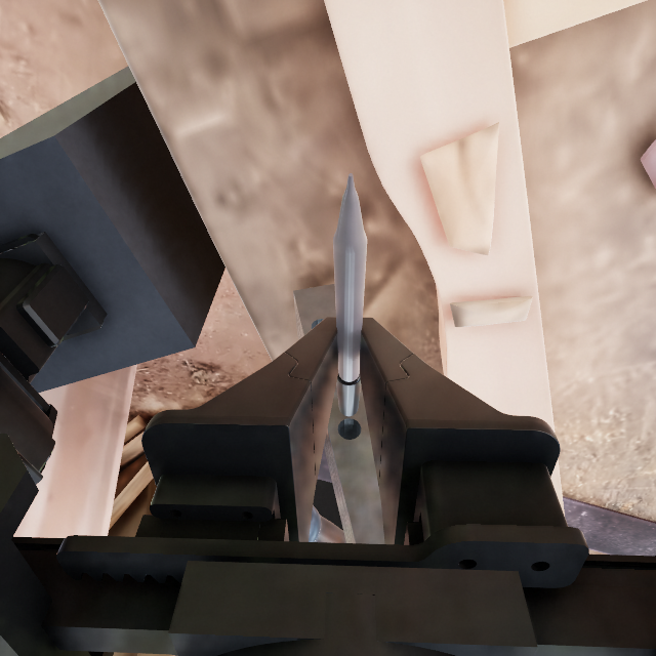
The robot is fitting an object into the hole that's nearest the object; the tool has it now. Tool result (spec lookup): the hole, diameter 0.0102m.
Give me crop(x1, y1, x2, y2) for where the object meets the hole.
crop(280, 330, 410, 460)
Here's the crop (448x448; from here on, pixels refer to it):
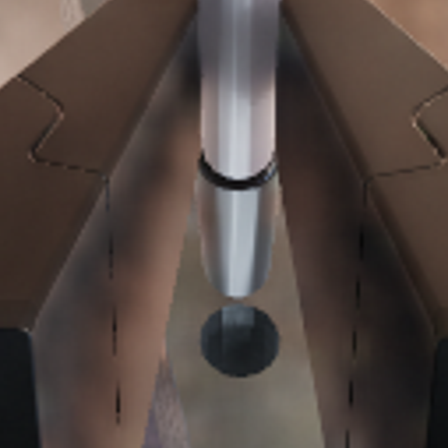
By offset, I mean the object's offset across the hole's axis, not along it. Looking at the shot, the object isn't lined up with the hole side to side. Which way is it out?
Left
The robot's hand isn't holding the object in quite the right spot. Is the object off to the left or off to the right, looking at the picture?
It's off to the left.
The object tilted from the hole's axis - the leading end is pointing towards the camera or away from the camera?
away
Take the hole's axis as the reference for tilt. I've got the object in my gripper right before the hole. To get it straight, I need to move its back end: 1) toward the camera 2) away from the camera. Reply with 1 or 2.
2
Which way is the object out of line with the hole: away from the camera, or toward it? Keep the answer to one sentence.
It is out of line away from the camera.
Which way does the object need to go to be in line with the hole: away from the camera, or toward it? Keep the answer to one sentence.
It needs to go toward the camera.
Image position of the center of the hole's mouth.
(239,340)
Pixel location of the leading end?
(237,268)
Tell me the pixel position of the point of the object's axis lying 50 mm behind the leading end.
(238,121)
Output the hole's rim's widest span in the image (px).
81 px
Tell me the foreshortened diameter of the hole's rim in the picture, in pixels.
72 px
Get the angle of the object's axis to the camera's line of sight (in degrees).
17 degrees
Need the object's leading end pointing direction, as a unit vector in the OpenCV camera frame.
[0.03, 0.44, 0.90]
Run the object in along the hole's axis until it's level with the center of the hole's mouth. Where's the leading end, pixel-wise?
(235,300)
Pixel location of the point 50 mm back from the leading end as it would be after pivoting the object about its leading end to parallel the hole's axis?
(245,29)
